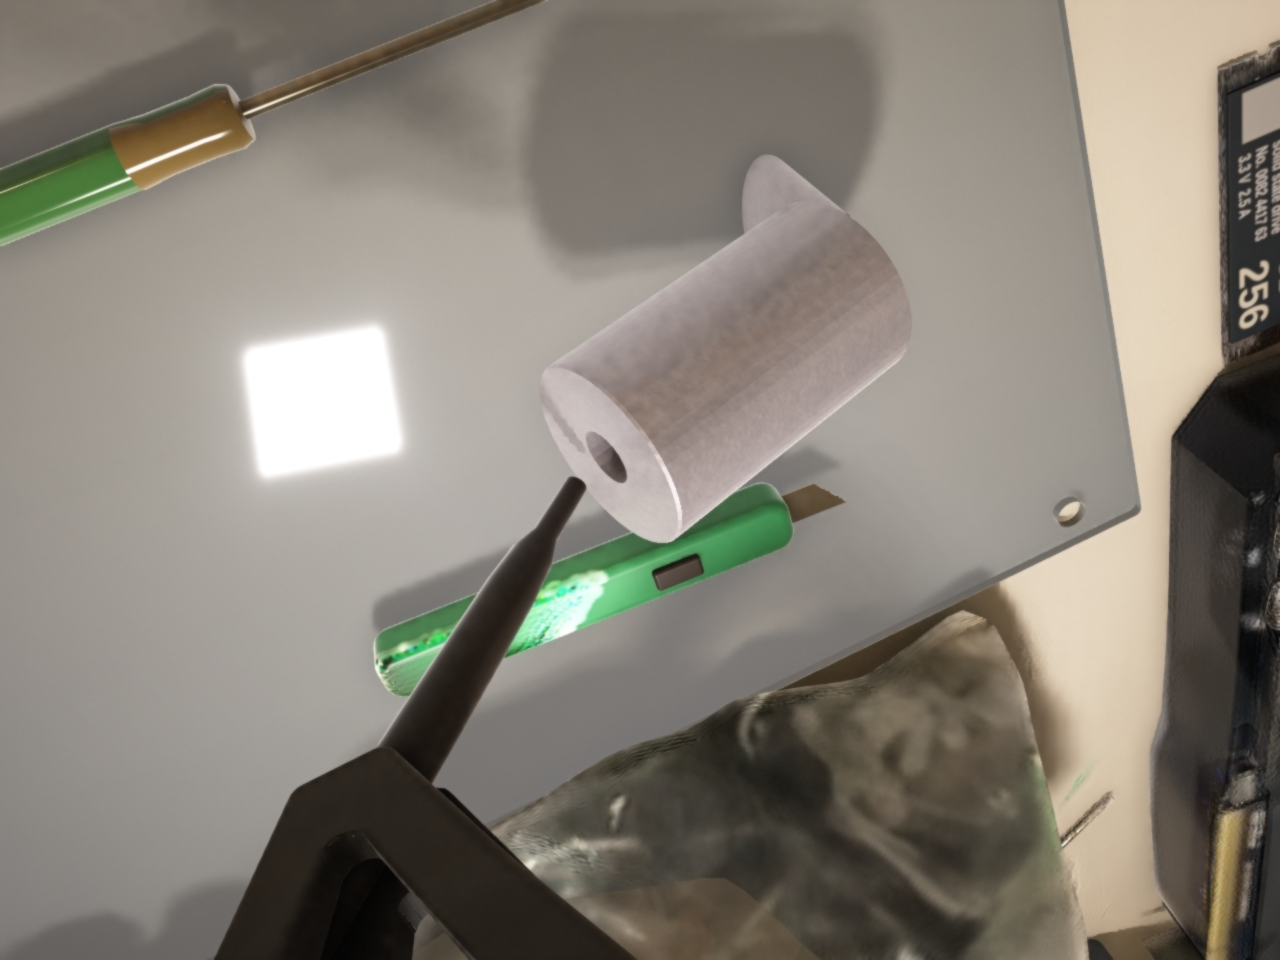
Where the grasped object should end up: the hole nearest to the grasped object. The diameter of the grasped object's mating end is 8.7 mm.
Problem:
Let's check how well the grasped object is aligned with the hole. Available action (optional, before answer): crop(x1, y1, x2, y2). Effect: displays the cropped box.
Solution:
crop(400, 360, 680, 640)
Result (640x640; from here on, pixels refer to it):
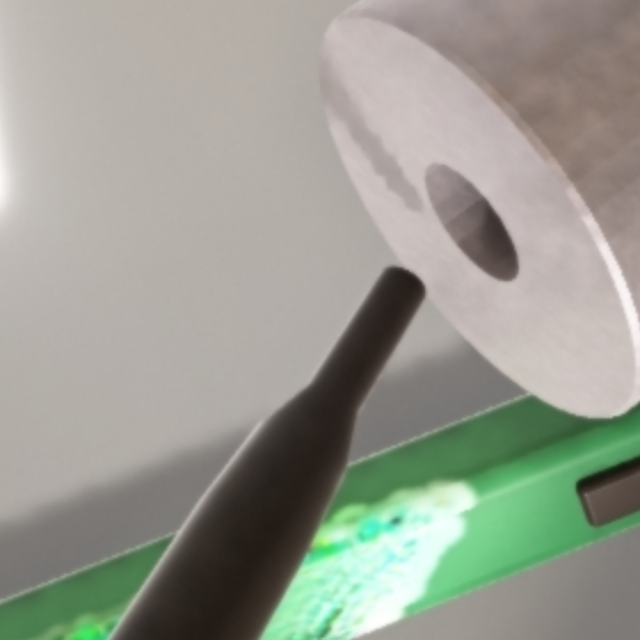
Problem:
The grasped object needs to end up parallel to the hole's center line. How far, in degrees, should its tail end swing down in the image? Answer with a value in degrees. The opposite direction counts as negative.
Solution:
-16.8
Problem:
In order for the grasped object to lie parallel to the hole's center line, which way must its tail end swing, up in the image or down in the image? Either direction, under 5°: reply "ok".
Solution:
Up
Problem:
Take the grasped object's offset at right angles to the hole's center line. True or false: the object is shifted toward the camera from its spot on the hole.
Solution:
False
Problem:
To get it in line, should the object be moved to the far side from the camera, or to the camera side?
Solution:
To the camera side, 5.3 mm.
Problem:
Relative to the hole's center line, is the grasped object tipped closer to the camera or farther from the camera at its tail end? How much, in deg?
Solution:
Closer, 22.5°
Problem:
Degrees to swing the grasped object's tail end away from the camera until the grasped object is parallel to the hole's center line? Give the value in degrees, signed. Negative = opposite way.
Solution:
22.5
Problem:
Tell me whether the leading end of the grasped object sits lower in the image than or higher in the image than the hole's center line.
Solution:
Lower
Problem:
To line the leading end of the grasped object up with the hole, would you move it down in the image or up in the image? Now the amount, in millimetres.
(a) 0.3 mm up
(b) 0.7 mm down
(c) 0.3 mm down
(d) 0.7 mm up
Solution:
d
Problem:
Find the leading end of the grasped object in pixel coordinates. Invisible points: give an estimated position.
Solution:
[402, 285]
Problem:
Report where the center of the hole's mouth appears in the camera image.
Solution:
[471, 222]
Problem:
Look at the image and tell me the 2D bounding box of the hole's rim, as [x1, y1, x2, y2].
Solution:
[425, 162, 518, 282]
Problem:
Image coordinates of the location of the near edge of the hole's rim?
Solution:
[492, 206]
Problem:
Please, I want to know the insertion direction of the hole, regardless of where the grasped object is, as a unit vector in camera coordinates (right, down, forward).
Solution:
[0.74, -0.56, 0.37]
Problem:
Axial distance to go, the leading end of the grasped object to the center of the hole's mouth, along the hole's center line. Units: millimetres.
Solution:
5.5 mm
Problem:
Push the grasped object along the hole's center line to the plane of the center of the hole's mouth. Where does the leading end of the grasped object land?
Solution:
[457, 245]
